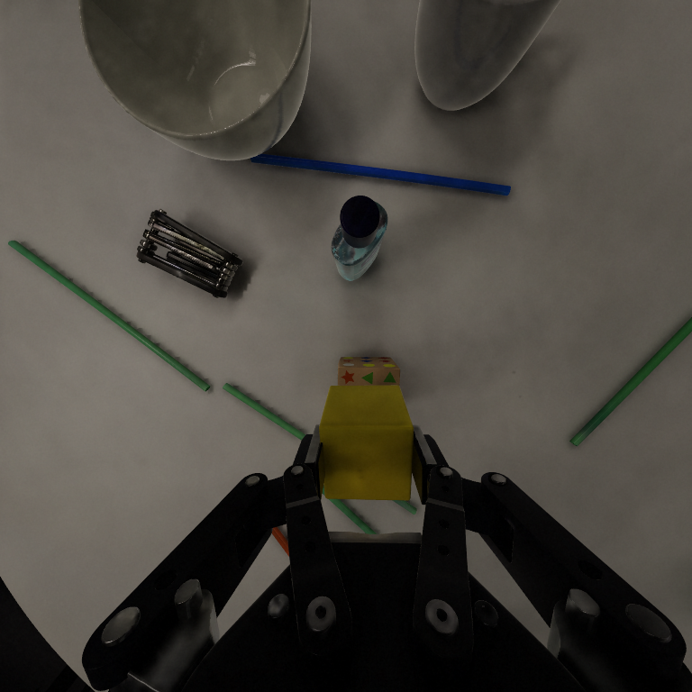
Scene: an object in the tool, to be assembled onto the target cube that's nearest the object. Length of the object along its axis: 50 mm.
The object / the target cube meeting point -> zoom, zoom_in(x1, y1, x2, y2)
zoom_in(290, 330, 460, 500)
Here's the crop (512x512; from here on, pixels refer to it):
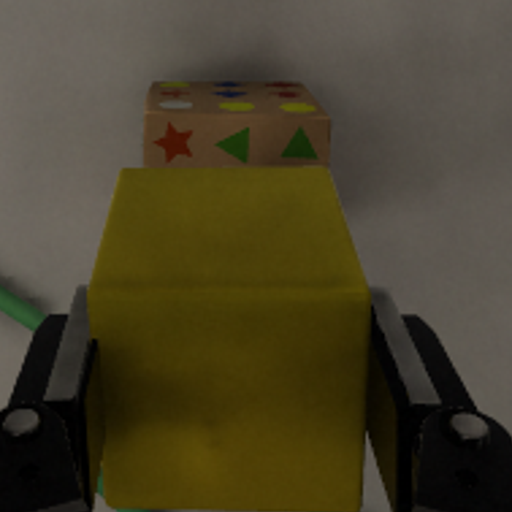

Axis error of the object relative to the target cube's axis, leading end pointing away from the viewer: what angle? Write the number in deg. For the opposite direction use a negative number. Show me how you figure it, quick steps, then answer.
Leading end at [224, 256]
30 mm back along its center line: [227, 338]
If it were straight, that would be at [229, 314]
The difference has a component of 24.4 px away from the viewer
At about 4.61 px/mm, that's 24.4 / 4.61 = 5.3 mm
Its tail end leans asin(5.3 / 30) = 10° that way, so its leading end points toward the viewer
Answer: -10

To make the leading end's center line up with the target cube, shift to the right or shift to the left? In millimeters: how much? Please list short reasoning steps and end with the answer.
Leading end at [224, 256], target cube at [234, 205]
Gap along the axis ≈ 34.7 mm
Pushed straight on, it lands at [220, 208]
Its miss has a component of 13.9 px to the left
Scale that way ≈ 3.47 px/mm
Offset = 13.9 / 3.47 = 4.0 mm
Answer: 4.0 mm right

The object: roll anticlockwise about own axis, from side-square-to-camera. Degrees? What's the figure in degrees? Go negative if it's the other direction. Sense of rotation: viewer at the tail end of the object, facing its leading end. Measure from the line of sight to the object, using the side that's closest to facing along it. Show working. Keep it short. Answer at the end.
Across its leading end, its midline runs from [124, 256] to [326, 256]
Square to the camera, that would run from [124, 257] to [327, 254]
So it's rolled about 1° clockwise
Answer: -1

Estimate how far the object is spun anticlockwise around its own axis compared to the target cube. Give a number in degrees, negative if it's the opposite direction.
3

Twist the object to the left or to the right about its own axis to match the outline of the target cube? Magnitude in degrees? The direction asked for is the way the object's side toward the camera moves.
3° right
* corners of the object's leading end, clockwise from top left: [118, 165], [330, 163], [323, 341], [128, 340]
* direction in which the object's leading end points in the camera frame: [0.05, -0.30, 0.95]
